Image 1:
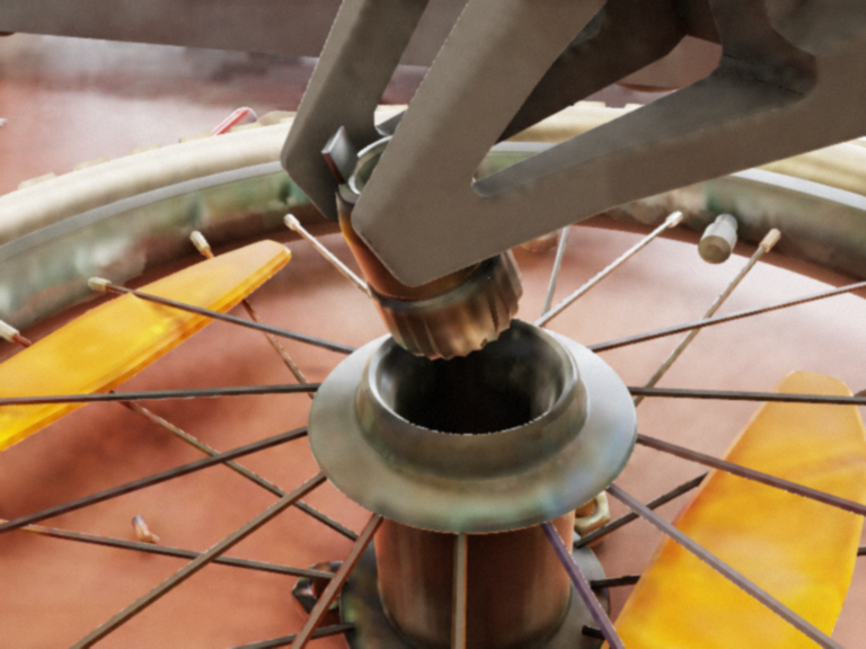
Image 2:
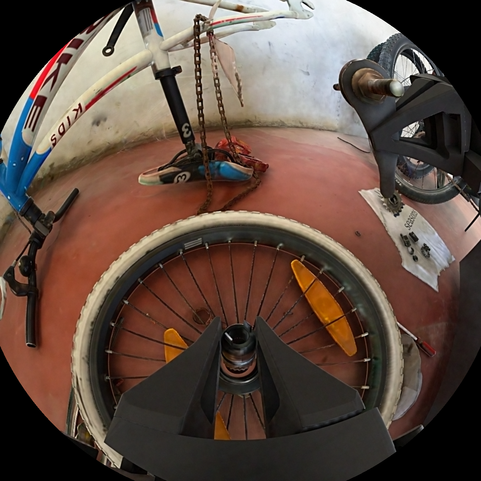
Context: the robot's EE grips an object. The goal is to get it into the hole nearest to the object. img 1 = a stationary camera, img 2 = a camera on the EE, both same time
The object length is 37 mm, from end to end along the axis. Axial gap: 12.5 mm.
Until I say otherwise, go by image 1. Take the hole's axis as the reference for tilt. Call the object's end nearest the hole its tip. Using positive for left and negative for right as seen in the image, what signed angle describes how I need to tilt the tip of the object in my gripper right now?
18°

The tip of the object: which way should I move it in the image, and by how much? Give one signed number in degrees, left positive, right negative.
18°

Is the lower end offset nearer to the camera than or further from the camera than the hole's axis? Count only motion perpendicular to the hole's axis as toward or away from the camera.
Nearer

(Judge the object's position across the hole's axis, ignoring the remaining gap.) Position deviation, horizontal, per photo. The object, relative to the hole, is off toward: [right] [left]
Left

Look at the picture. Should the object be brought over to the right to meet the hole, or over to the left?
right

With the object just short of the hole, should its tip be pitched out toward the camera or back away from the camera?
Out toward the camera

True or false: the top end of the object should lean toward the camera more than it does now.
False

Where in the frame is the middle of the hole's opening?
(470, 368)

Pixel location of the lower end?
(458, 311)

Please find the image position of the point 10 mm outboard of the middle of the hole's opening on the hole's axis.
(469, 320)

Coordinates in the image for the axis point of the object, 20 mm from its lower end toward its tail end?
(416, 223)

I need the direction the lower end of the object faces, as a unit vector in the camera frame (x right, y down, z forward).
[0.34, 0.65, 0.68]

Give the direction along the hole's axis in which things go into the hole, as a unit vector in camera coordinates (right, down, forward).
[0.04, 0.83, 0.55]

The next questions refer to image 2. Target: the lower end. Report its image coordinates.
(238, 357)

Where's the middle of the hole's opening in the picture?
(238, 360)

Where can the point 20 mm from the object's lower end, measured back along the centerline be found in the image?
(238, 344)

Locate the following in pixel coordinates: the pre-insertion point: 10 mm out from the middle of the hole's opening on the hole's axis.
(238, 359)

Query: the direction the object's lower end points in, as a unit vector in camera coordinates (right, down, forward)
[0.00, 0.88, 0.48]

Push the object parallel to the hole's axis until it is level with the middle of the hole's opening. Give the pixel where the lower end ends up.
(238, 357)

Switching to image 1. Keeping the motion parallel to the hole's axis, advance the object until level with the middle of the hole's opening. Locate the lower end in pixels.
(460, 371)

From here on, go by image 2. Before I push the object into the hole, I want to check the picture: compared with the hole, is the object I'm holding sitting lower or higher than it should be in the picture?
higher
